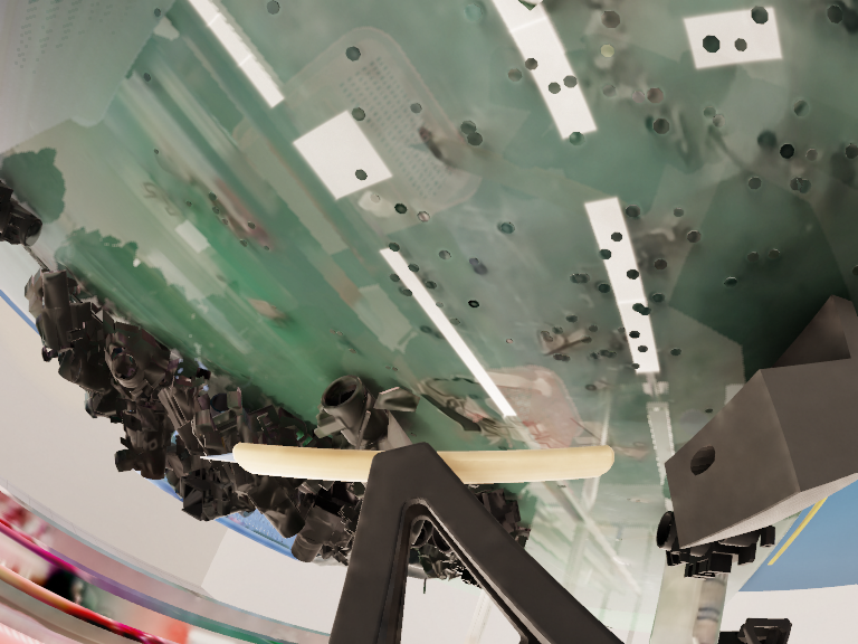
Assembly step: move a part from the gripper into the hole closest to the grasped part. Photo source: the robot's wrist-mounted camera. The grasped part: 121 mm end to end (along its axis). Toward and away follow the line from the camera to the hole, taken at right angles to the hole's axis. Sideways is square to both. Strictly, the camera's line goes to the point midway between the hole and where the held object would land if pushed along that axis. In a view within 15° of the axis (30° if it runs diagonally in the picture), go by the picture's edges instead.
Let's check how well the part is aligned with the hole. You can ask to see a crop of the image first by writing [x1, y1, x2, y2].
[390, 194, 840, 644]
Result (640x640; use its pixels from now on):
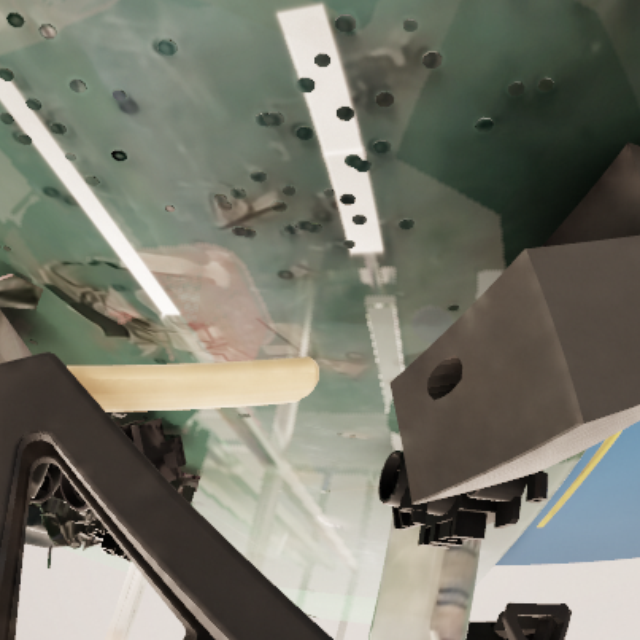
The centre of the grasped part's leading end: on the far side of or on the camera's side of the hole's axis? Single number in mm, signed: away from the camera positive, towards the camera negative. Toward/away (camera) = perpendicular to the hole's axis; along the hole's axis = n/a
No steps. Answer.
-2.5
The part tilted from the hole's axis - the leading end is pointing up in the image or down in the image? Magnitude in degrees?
down, 1°
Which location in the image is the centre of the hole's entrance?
(444, 378)
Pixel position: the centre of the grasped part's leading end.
(309, 379)
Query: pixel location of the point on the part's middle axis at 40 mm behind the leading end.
(103, 389)
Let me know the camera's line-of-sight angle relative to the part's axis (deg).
71°
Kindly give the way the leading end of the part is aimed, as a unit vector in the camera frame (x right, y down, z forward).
[1.00, -0.02, -0.06]
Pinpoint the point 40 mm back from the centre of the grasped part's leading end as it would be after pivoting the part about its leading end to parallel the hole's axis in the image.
(103, 393)
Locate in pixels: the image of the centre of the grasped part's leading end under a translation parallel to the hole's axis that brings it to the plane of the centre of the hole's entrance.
(448, 361)
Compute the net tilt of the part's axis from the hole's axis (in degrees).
1°
